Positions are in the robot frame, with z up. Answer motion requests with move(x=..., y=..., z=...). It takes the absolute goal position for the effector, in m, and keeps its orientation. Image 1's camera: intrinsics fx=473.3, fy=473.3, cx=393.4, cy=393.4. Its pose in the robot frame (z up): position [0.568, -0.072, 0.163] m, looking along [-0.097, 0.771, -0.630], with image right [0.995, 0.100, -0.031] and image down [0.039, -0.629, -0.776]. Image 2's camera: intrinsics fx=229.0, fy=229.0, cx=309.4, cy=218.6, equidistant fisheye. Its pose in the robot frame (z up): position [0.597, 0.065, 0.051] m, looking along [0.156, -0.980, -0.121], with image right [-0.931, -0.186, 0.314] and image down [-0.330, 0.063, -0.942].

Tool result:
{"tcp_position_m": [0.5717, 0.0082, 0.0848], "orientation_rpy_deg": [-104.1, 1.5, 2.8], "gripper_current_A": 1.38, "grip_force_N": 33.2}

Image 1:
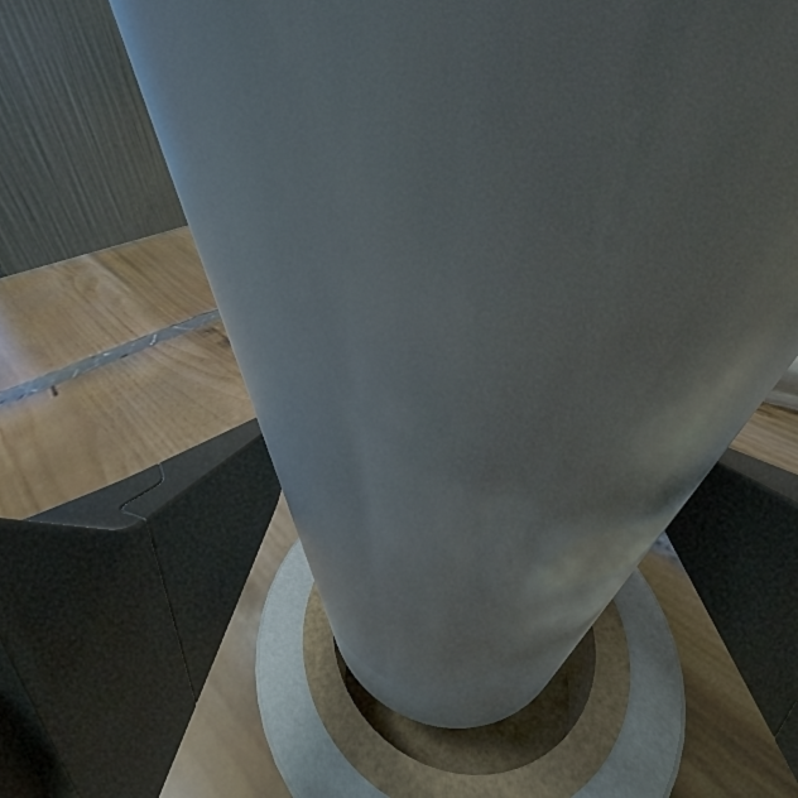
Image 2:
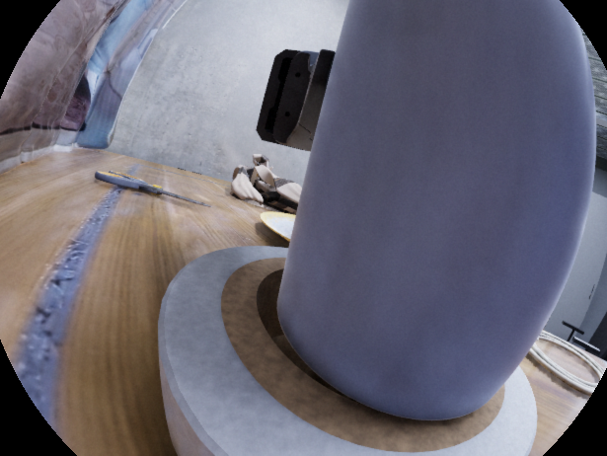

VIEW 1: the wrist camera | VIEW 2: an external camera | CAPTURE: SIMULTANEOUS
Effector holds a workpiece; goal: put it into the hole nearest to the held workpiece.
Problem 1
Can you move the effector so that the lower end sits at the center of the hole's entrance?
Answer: move(x=0.5764, y=0.0025, z=0.0838)
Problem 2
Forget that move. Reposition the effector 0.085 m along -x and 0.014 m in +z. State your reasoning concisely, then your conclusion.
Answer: Now at [0.5717, 0.0082, 0.0848]
Move by [-0.0850, 0.0000, 0.0140]
x: 0.5717 - 0.0850 = 0.4867
y: 0.0082 + 0.0000 = 0.0082
z: 0.0848 + 0.0140 = 0.0988
Answer: move(x=0.4867, y=0.0082, z=0.0988)
